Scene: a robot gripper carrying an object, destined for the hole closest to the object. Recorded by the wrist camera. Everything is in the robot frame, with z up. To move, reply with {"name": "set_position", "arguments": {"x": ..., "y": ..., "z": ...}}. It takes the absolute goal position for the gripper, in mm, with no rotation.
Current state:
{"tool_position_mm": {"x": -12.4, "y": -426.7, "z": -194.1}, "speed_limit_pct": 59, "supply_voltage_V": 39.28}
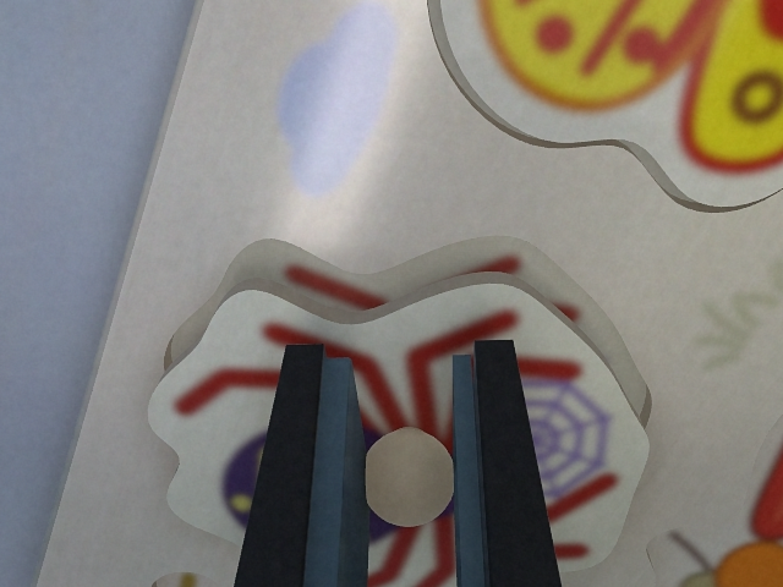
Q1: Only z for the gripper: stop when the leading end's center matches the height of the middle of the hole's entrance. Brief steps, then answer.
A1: Now at {"x": -12.4, "y": -426.7, "z": -194.1}
Move by {"x": 0.0, "y": 0.0, "z": -3.7}
x: -12.4 + 0.0 = -12.4
y: -426.7 + 0.0 = -426.7
z: -194.1 - 3.7 = -197.8
Answer: {"name": "set_position", "arguments": {"x": -12.4, "y": -426.7, "z": -197.8}}
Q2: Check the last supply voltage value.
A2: 39.28 V
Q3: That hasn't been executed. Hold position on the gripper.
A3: {"name": "set_position", "arguments": {"x": -12.4, "y": -426.7, "z": -194.1}}
